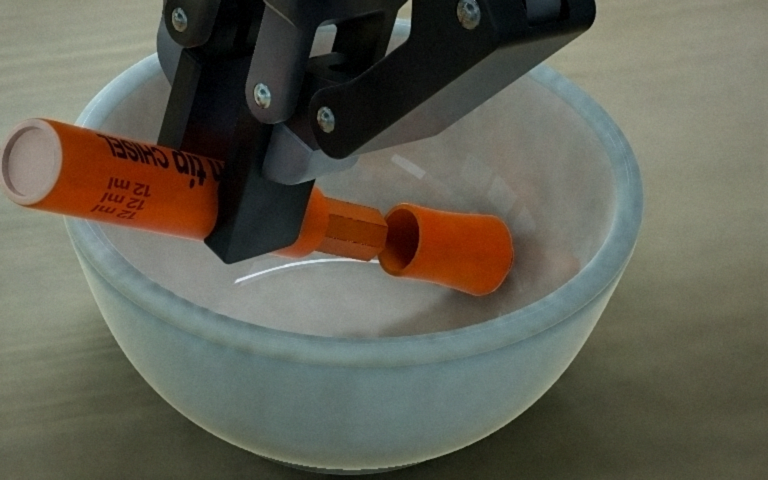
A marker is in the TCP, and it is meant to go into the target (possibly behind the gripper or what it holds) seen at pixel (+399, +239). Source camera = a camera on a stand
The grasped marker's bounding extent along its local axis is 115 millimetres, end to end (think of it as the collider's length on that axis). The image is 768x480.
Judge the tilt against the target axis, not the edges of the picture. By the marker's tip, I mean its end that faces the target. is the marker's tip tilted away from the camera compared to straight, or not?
yes
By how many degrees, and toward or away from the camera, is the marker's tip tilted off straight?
17 degrees, away from the camera.
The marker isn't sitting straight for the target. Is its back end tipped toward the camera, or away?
Toward
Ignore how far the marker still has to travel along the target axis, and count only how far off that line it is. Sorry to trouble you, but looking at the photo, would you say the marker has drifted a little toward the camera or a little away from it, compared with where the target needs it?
away
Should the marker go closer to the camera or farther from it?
Closer
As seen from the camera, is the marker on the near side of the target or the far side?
far
